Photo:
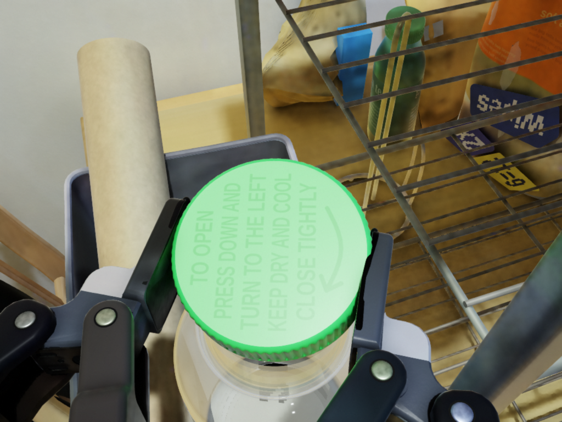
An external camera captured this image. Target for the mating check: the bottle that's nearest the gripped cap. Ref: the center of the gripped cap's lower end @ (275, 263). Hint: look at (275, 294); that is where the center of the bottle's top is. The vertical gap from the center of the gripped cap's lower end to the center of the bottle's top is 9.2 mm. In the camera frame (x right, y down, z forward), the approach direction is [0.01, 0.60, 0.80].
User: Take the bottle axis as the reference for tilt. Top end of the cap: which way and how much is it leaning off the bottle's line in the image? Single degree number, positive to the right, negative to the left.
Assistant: -5°
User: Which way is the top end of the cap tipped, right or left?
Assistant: It's tipped left.
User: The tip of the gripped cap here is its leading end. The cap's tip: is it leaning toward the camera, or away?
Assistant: away
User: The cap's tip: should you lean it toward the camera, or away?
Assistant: toward
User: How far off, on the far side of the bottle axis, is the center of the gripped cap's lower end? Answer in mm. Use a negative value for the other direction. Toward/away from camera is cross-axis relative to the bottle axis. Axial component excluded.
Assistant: 5.8
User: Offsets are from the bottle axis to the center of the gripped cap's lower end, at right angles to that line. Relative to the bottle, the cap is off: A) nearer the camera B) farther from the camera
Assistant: B
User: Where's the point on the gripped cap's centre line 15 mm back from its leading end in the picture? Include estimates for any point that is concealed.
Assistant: (270, 249)
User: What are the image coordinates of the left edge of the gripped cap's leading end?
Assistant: (182, 269)
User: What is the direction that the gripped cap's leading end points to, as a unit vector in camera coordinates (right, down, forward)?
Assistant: [0.09, 0.36, 0.93]
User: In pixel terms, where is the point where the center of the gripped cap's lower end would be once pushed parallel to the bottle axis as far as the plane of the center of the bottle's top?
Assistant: (276, 278)
